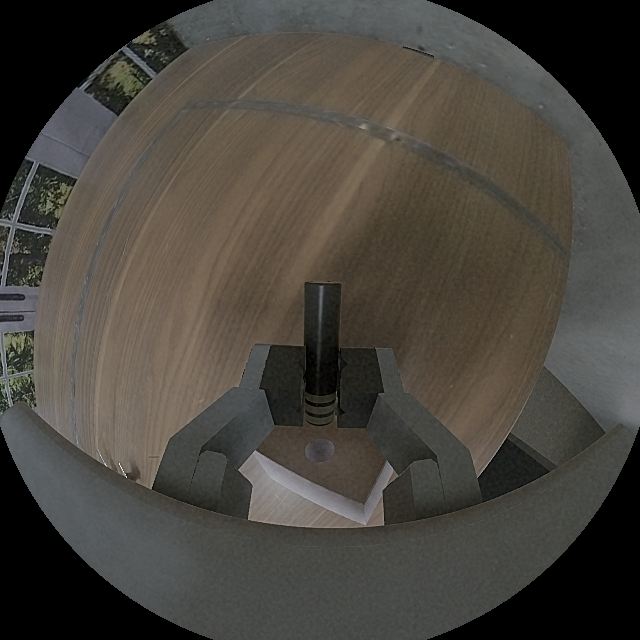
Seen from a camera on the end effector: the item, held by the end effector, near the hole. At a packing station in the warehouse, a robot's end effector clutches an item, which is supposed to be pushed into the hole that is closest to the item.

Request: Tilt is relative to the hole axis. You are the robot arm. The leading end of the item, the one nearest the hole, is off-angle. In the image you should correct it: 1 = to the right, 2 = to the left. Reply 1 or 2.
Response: 1
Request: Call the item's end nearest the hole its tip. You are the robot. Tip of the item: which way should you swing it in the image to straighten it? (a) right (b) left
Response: a
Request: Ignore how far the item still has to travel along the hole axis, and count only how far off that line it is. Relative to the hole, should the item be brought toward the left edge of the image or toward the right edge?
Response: It should be brought toward the left edge.
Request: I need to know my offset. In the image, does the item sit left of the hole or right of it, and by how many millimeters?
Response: Right of it, 2.9 mm
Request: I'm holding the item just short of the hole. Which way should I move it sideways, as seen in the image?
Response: Left.
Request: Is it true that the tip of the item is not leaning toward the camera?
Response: No
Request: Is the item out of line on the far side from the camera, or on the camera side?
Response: On the far side from the camera, 1.7 mm.
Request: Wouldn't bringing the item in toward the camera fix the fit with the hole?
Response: Yes
